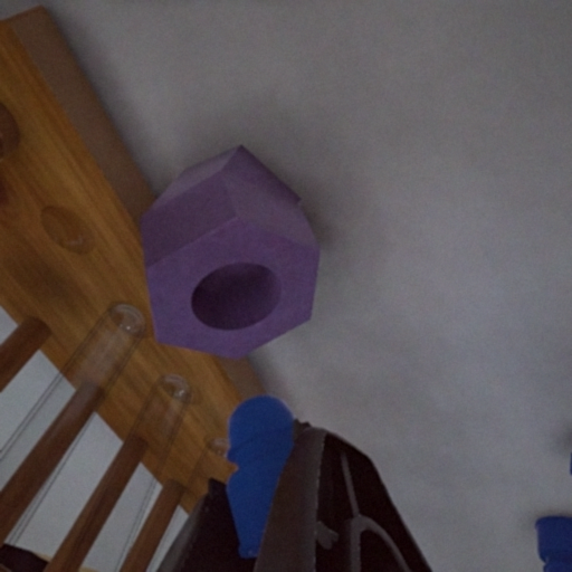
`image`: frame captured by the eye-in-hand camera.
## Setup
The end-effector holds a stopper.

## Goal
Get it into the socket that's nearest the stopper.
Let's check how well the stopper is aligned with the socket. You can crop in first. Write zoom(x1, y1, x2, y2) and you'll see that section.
zoom(70, 200, 400, 530)
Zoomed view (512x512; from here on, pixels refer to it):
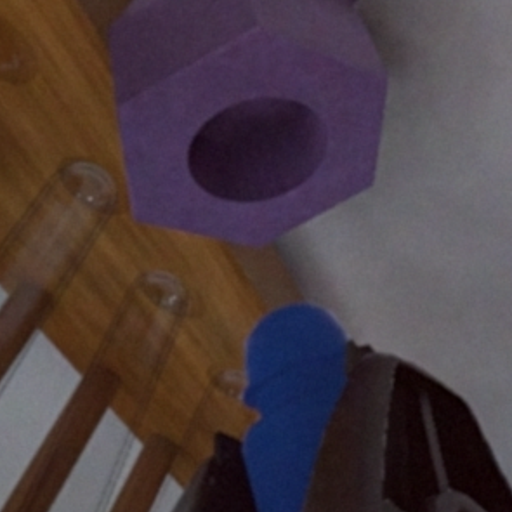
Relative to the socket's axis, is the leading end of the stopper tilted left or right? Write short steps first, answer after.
Leading end at (285, 318)
10 mm back along its center line: (316, 412)
If it were straight, that would be at (308, 406)
The difference has a component of 6.3 px right
At about 10.58 px/mm, that's 6.3 / 10.58 = 0.6 mm
Its rear end leans asin(0.6 / 10) = 3° that way, so its leading end points left
=> left
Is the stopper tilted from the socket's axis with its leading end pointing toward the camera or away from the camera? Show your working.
If it were straight, the stopper would be seen about 57° from end-on
It's seen about 69° from end-on
Its rear end leans 69 - 57 = 12° away from the camera, so its leading end points toward the camera
=> toward
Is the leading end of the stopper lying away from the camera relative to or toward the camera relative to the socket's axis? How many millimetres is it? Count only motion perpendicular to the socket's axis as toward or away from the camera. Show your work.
Leading end at (285, 318), socket at (259, 152)
Gap along the axis ≈ 24.4 mm
Pushed straight in, it lands at (243, 157)
Its miss has a component of 0.6 px away from the camera
Scale that way ≈ 5.68 px/mm
Offset = 0.6 / 5.68 = 0.1 mm
=> away, 0.1 mm
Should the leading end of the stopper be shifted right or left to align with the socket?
right
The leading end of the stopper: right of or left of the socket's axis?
left
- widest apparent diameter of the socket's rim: 143 px
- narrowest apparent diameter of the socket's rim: 101 px
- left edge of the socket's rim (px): (189, 171)
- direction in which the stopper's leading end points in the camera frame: [-0.33, -0.78, 0.54]
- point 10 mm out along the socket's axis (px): (275, 211)
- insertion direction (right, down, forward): [-0.26, -0.66, 0.70]
